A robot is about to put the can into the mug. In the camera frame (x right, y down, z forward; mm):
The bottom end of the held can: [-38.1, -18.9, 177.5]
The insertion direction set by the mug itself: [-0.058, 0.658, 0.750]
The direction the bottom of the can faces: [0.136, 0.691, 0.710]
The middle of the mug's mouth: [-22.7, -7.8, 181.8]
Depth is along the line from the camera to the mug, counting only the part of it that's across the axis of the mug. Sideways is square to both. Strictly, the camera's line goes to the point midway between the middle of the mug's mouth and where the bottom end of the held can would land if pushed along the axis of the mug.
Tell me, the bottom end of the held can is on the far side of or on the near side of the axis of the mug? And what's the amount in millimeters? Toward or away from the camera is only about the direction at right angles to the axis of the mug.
Far side, 8.3 mm
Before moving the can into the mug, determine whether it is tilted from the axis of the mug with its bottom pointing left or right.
Right
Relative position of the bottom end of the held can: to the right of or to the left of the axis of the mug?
Left
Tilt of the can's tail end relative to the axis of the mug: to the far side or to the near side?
Far side
